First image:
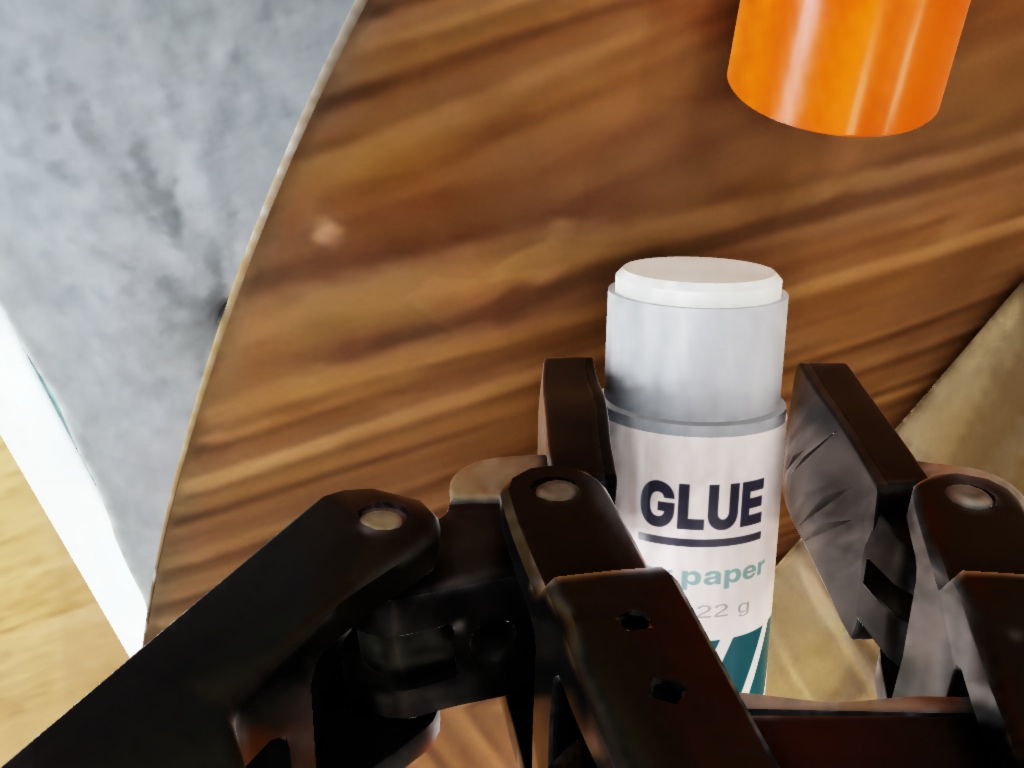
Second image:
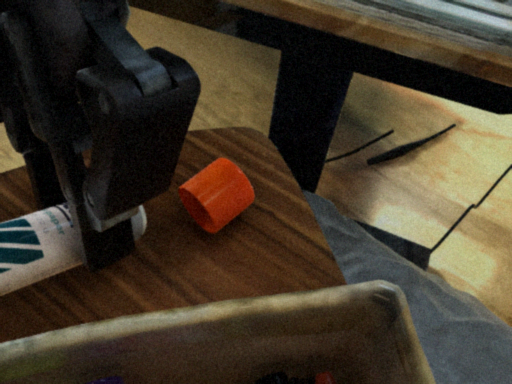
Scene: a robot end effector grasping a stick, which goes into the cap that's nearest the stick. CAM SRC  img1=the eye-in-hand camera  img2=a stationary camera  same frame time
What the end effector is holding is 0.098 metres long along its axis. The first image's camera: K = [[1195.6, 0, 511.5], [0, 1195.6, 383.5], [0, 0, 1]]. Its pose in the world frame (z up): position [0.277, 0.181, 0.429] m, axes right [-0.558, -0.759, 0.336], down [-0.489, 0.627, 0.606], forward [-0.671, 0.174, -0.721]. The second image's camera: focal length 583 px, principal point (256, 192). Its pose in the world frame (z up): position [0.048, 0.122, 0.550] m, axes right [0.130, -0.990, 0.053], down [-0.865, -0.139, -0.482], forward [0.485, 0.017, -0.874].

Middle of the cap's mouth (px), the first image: (832, 88)
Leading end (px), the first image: (698, 267)
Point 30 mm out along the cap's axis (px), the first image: (788, 280)
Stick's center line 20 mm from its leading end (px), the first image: (691, 408)
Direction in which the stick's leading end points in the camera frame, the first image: [0.01, -0.96, -0.27]
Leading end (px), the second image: (133, 212)
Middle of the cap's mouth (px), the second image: (196, 210)
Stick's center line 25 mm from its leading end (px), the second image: (84, 229)
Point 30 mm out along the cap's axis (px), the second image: (145, 250)
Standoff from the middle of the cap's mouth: 22.7 mm
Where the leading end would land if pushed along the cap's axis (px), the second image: (172, 183)
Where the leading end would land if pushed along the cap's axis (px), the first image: (724, 114)

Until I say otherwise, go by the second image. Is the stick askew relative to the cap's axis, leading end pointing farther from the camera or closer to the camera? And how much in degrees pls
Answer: 19° farther

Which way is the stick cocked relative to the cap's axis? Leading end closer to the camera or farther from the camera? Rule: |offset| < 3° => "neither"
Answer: Farther

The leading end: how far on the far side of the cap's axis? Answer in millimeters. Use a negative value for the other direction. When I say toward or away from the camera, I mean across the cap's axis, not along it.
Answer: 4.3
